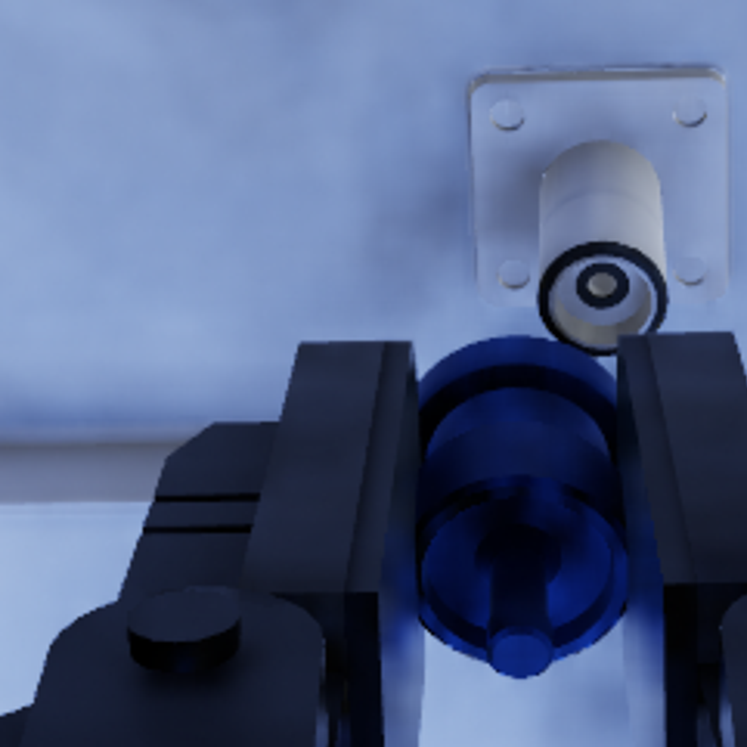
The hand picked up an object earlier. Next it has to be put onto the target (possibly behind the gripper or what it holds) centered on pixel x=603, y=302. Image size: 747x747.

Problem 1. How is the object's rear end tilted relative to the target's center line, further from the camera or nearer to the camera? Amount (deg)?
Further, 1°

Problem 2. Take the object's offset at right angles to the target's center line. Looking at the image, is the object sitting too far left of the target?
Yes

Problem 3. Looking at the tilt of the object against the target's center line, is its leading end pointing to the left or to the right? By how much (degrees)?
Left, 1°

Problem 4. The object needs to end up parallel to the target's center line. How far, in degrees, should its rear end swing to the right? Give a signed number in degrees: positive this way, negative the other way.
-1

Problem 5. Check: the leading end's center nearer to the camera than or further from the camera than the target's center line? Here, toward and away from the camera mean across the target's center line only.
Further

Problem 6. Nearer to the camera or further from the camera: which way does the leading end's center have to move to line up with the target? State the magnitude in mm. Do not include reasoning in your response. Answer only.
Nearer, 6 mm
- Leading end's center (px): [517, 430]
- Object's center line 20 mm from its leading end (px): [519, 628]
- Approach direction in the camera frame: [0.04, -0.43, 0.90]
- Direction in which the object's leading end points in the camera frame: [0.02, -0.45, 0.89]
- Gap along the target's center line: 5 mm
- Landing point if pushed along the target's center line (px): [519, 384]
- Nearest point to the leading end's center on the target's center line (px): [604, 346]
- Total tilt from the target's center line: 2°
